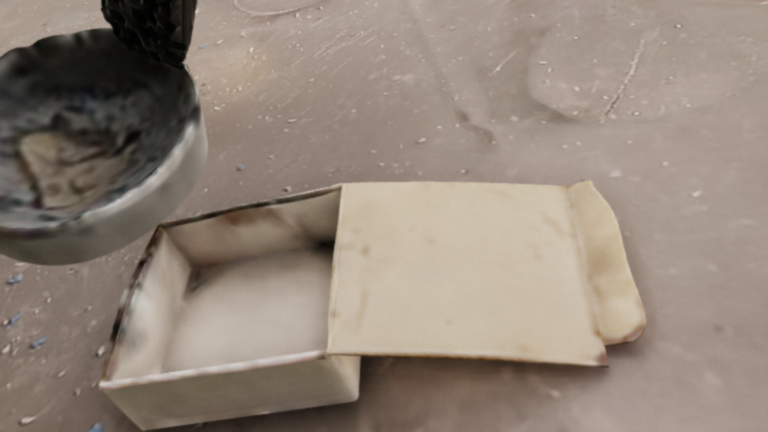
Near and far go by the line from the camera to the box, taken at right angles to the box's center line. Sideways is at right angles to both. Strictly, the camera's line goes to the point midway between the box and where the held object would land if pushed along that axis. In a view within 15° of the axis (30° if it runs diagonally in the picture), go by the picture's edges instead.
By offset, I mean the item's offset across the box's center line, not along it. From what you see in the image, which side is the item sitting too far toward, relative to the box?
The left
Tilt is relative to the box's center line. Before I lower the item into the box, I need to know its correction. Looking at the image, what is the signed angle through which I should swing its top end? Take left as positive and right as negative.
3.9°
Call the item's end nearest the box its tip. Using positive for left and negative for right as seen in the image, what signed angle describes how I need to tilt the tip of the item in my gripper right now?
-3.9°
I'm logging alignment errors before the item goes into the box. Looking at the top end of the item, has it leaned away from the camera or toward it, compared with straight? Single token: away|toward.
toward
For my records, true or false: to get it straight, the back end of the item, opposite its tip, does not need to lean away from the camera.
False
